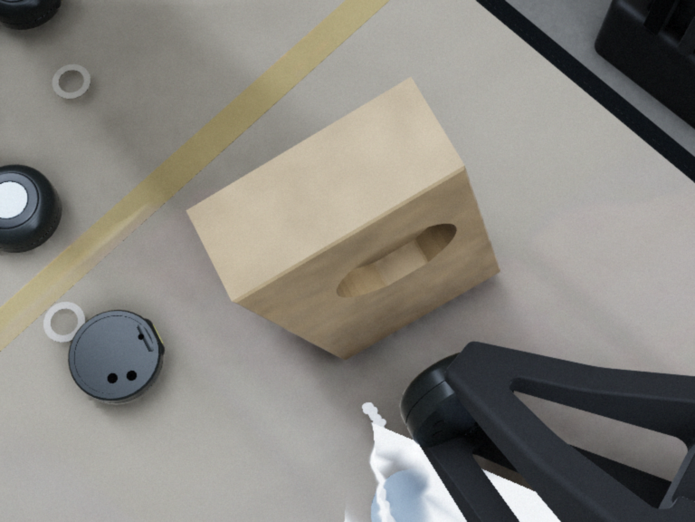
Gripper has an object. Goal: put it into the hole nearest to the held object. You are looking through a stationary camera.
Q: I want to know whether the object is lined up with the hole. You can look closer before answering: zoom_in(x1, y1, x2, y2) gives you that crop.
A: zoom_in(220, 150, 520, 450)
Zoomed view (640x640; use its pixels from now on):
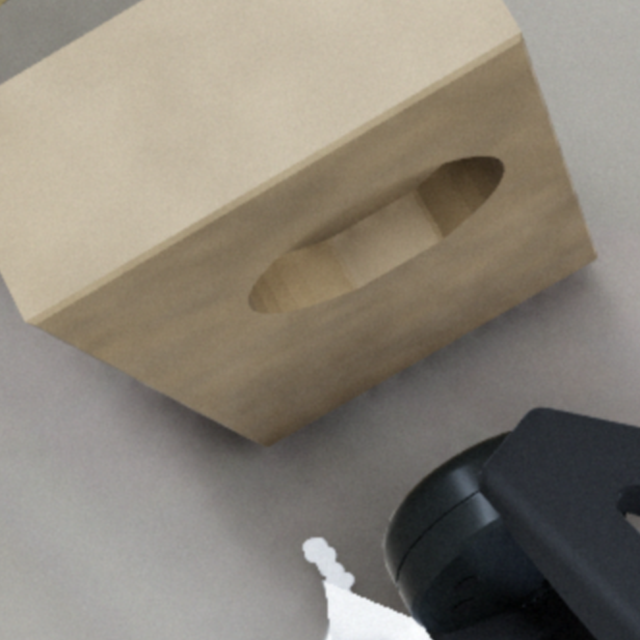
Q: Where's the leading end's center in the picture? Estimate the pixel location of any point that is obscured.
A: [474, 481]
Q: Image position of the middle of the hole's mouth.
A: [377, 237]
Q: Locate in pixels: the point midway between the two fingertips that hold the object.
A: [469, 507]
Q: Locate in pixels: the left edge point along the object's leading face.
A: [385, 533]
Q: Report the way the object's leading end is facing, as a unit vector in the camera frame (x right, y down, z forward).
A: [-0.42, -0.73, 0.53]
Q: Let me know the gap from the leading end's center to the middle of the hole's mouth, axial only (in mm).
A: 28.5
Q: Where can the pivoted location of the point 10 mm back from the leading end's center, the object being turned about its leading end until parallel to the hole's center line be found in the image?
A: [513, 552]
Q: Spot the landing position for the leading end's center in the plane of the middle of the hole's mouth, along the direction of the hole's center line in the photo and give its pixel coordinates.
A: [366, 287]
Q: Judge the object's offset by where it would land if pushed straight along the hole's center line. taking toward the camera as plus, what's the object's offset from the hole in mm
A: -18.7 mm
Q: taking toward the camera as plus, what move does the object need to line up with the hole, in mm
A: +18.7 mm
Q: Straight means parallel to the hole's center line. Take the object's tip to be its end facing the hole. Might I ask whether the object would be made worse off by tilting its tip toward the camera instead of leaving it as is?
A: No
